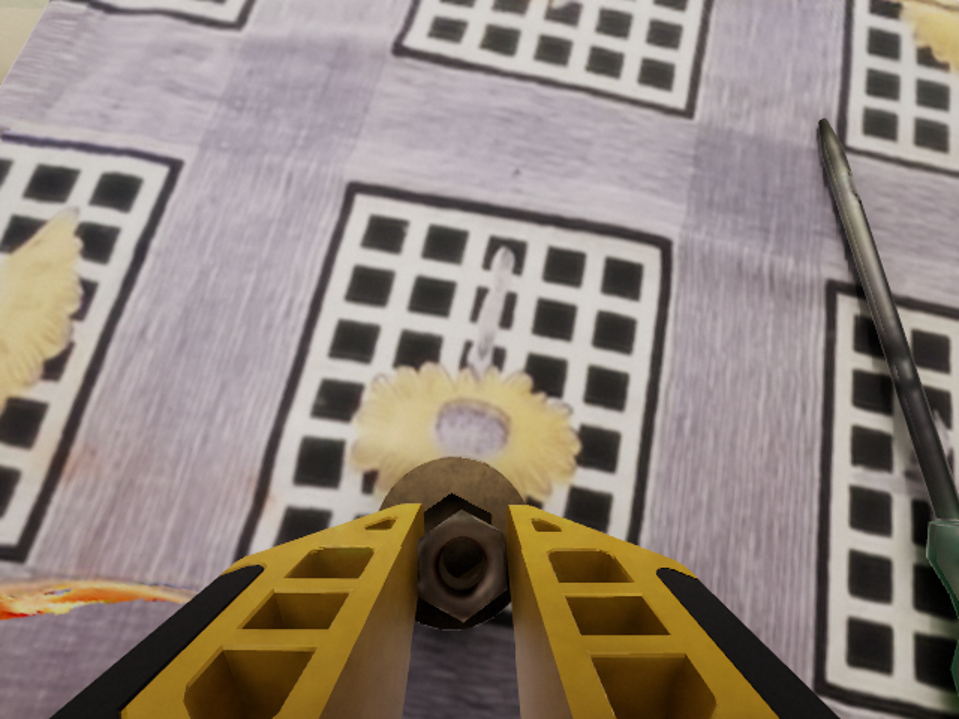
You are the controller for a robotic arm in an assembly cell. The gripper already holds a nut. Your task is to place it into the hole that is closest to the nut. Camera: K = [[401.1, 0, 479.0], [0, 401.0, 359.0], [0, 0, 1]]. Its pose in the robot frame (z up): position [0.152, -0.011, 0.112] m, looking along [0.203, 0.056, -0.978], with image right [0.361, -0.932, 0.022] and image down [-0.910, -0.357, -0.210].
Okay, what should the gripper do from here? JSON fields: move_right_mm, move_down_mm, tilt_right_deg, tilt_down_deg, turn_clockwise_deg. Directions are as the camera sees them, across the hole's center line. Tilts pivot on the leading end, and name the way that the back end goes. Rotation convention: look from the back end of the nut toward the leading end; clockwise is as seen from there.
{"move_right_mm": -2.5, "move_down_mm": -3.0, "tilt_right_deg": 0, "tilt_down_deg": 7, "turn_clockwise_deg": 0}
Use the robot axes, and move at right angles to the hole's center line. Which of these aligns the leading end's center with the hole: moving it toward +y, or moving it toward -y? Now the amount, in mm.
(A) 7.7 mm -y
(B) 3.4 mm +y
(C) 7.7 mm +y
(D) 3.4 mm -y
B
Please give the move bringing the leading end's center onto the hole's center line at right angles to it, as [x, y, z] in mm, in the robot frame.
[1.9, 3.4, 0.0]
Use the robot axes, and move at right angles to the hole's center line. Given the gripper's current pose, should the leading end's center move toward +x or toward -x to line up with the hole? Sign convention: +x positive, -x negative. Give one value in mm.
1.9
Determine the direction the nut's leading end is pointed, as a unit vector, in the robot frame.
[-0.11, -0.05, -0.99]
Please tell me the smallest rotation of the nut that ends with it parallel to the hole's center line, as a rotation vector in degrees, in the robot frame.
[3, -6, 0]
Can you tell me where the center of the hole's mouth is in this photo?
x=452, y=540
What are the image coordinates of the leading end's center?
x=462, y=556
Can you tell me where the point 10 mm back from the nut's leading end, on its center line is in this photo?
x=461, y=563
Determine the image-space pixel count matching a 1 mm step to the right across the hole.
4.1
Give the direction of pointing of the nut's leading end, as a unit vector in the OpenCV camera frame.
[-0.02, 0.32, 0.95]
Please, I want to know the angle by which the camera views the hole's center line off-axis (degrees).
12 deg
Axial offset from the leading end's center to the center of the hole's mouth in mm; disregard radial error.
Hard to tell from nearly end-on: about 0 to 12 mm. A side view would help.
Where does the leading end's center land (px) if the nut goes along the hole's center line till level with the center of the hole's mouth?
x=463, y=553
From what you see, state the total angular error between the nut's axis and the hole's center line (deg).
7 deg
